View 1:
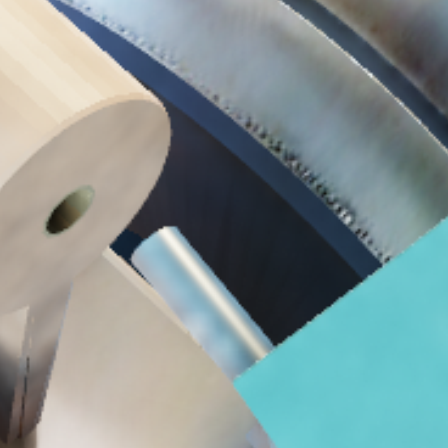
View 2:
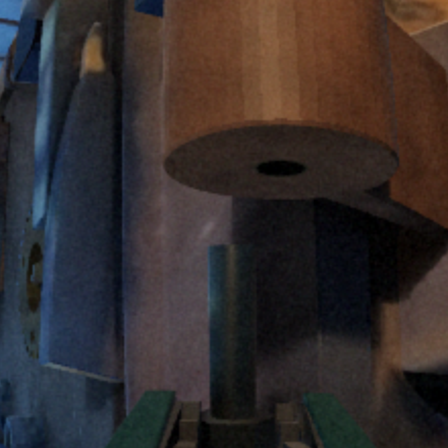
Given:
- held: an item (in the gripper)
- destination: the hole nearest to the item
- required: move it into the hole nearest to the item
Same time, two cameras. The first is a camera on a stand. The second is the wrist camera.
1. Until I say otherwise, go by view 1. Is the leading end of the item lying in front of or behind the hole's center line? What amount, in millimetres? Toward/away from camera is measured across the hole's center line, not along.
in front, 7.5 mm
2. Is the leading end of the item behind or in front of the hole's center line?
in front
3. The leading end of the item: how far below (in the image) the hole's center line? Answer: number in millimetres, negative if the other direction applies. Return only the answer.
-3.4
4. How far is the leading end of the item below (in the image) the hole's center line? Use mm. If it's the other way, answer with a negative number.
-3.4
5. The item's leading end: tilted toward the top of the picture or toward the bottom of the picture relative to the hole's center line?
up
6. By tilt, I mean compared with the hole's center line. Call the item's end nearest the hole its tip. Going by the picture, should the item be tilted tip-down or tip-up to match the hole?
tip-down
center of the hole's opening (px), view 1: (69, 211)
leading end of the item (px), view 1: (153, 244)
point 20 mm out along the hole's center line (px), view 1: (200, 329)
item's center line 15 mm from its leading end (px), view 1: (244, 354)
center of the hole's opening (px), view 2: (280, 168)
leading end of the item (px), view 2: (231, 245)
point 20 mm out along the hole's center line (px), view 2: (282, 310)
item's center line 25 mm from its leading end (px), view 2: (233, 437)
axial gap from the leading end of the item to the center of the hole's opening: 12.2 mm
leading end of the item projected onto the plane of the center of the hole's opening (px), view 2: (230, 156)
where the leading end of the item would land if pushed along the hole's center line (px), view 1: (68, 168)
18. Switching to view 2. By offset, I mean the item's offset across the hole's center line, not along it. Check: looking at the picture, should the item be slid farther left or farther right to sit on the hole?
Farther right
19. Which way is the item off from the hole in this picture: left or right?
left
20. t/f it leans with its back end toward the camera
false
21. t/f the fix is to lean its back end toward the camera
true
